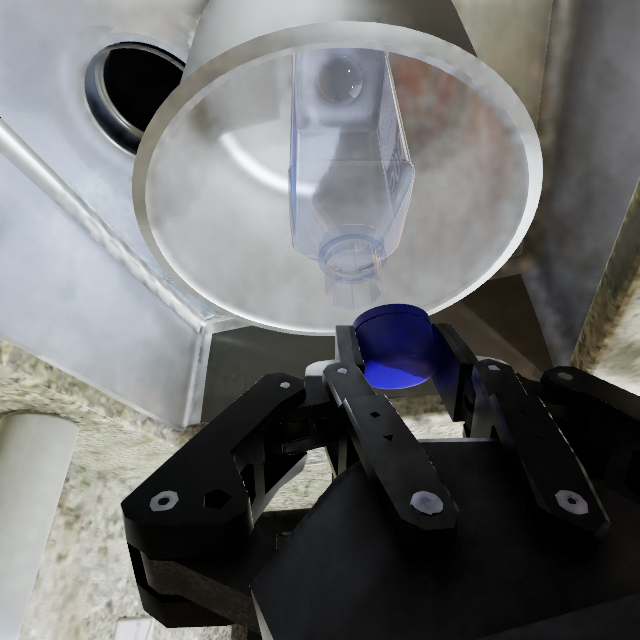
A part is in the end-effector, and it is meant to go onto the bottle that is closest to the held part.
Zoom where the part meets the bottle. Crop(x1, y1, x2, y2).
crop(290, 200, 480, 390)
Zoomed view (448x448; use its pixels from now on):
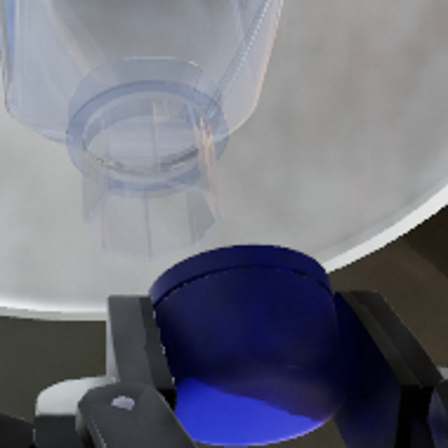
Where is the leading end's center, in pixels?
(237, 297)
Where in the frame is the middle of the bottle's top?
(154, 222)
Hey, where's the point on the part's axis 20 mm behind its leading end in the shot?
(252, 401)
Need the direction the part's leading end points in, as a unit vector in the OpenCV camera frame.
[-0.03, -0.83, 0.56]
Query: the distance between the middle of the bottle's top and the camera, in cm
18.8 cm
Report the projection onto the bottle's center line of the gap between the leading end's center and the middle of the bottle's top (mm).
19.9 mm
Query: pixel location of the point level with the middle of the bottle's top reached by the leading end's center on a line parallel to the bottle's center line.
(224, 206)
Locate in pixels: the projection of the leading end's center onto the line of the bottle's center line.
(161, 313)
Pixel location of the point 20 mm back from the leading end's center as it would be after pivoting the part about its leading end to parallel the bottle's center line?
(251, 402)
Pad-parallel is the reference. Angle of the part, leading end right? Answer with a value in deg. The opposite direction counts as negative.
0
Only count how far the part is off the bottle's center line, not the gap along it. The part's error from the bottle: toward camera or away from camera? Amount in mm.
Toward camera, 2.5 mm.
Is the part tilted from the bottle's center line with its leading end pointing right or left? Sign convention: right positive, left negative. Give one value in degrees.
-1
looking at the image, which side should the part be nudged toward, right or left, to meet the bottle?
left
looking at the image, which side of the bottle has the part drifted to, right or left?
right
